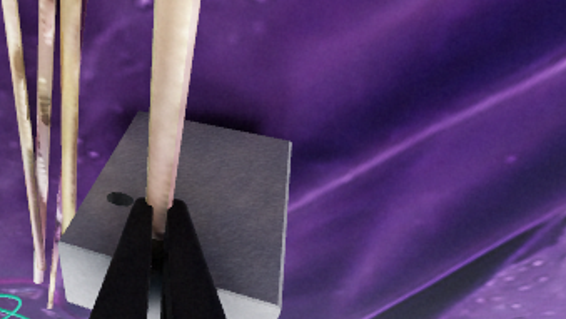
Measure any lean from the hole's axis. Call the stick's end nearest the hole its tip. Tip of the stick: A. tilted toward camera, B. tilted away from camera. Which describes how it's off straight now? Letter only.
B

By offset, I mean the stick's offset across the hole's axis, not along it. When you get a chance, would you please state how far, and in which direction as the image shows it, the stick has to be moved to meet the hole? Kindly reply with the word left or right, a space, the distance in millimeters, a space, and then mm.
left 8 mm

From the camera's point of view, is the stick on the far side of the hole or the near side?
The near side
